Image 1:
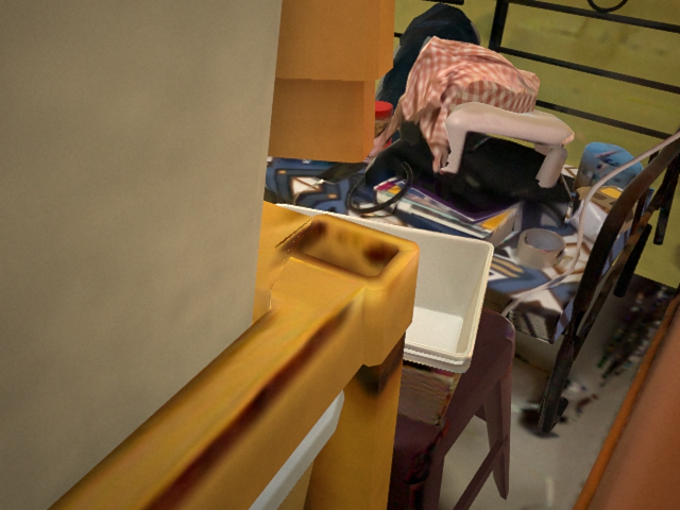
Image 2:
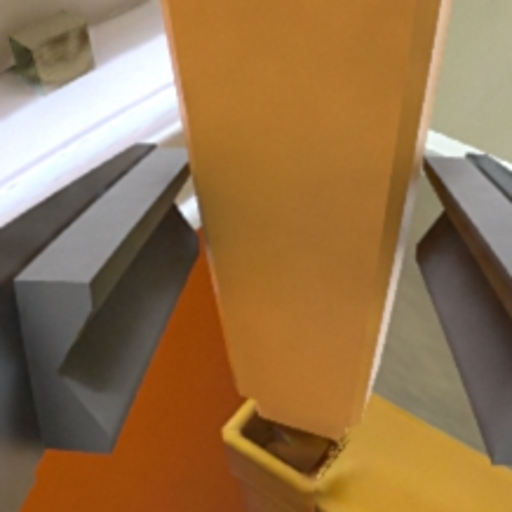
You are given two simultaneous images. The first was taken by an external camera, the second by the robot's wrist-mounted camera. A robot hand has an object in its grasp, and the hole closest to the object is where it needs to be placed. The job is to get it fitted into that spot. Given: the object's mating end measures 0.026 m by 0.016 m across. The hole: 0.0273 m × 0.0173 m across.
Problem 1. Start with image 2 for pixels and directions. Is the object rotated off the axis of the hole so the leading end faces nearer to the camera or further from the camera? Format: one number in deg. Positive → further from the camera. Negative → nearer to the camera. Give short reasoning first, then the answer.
Leading end at [307, 403]
50 mm back along its center line: [308, 315]
If it were straight, that would be at [307, 292]
The difference has a component of 22.0 px nearer to the camera
At about 3.55 px/mm, that's 22.0 / 3.55 = 6.2 mm
Its top leans asin(6.2 / 50) = 7° that way, so its leading end points further from the camera
=> +7
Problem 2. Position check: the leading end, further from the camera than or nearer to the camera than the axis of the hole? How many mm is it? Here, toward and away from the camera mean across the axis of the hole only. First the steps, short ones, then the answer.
Image 2: leading end at [307, 403], hole at [285, 435]
Image 1: leading end at [320, 150], hole at [347, 248]
Let g be the gap along the axis, d the offset away from image 2's camera, and s the offset to the right in image 2
s ≈ 6.8 mm
In image 2 it looks 8.7 mm out along the axis: 0.45 g + 0.89 d - 0.03 s = 8.7
In image 1 it looks 25.4 mm out along the axis: 0.82 g - 0.56 d - 0.06 s = 25.4
Solving: g = 28.5 mm, d = -4.4 mm
=> 4.4 mm nearer
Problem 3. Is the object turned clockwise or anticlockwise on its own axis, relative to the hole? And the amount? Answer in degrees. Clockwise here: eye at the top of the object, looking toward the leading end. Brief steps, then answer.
Across its leading end, its midline runs from [264, 390] to [351, 416]
Matched to the hole, that would run from [270, 379] to [345, 428]
So it's rolled about 17° anticlockwise
=> 17 deg anticlockwise
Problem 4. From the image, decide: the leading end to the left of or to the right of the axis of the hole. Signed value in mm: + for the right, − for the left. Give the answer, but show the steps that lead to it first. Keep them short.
Leading end at [307, 403], hole at [285, 435]
Gap along the axis ≈ 28.3 mm
Pushed straight in, it lands at [307, 447]
Its miss has a component of 21.2 px to the right
Scale that way ≈ 3.12 px/mm
Offset = 21.2 / 3.12 = 6.8 mm
=> +6.8
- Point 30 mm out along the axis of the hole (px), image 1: [347, 150]
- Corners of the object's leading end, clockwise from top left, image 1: [261, 156], [284, 139], [375, 145], [361, 163]
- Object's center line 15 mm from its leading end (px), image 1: [318, 90]
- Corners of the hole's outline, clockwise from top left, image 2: [267, 396], [335, 437], [304, 477], [235, 433]
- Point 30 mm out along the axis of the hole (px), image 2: [282, 388]
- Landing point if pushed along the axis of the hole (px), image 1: [322, 240]
